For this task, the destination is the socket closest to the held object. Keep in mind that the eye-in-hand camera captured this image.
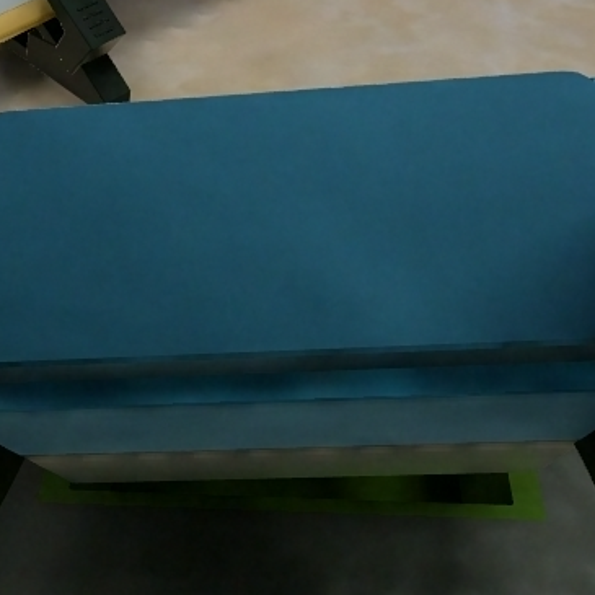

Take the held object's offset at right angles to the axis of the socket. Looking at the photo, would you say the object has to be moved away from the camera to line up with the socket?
Yes
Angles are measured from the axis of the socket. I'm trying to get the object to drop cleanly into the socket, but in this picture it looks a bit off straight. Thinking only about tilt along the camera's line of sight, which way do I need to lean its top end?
Away from the camera
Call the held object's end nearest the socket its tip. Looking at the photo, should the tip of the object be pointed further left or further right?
It should be pointed further left.
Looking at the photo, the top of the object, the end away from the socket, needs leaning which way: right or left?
right
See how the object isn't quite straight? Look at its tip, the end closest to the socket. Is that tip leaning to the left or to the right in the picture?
Right
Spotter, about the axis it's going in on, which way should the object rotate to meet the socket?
Clockwise
